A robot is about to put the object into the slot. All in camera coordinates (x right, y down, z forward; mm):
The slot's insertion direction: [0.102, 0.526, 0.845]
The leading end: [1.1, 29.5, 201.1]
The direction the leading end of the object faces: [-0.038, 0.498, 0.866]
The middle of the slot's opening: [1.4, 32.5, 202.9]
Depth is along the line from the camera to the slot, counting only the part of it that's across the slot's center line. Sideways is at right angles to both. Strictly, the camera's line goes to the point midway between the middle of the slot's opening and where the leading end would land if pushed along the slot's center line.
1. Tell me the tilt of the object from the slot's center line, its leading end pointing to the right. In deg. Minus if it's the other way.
-7.4

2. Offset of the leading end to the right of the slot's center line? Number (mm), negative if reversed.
0.4

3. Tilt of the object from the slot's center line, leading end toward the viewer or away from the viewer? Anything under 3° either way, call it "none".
Away

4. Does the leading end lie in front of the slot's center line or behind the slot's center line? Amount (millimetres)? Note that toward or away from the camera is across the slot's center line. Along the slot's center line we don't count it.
Behind, 1.5 mm
